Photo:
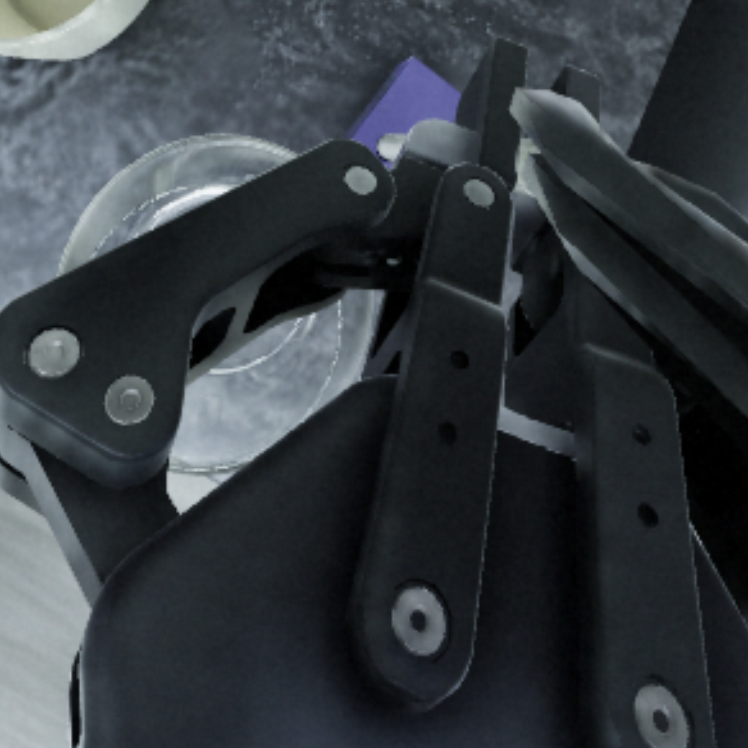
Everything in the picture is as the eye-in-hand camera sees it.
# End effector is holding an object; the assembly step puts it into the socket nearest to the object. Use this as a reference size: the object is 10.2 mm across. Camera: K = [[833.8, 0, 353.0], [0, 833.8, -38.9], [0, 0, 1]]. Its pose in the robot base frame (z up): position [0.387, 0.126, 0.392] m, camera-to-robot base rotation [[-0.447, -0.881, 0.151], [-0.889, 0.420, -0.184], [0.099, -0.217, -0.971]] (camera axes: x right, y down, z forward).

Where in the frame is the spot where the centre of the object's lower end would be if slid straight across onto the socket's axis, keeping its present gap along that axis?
[390, 148]
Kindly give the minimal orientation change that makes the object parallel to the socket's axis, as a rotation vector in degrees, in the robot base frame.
[1, 1, 0]
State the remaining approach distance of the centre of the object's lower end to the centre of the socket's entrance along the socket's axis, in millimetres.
Unclear when looking along the axis: about 0 to 27 mm. A side view would help.
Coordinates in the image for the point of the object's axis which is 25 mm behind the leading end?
[398, 147]
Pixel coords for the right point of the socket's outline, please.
[405, 148]
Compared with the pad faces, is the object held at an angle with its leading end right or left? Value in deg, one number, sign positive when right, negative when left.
-0.8
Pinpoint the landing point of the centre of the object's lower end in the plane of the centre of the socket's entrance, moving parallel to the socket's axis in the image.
[389, 146]
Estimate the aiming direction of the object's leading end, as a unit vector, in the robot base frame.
[0.01, -0.02, -1.00]
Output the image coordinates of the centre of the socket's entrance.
[390, 148]
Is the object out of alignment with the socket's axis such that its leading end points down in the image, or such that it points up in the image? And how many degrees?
1.1° up
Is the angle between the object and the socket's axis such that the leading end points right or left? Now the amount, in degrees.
1.0° right
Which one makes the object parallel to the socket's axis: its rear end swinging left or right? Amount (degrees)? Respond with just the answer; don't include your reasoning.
1.0° right
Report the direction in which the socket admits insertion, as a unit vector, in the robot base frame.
[0.00, 0.00, -1.00]
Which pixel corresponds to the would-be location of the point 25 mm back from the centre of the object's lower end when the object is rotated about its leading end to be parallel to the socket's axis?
[399, 146]
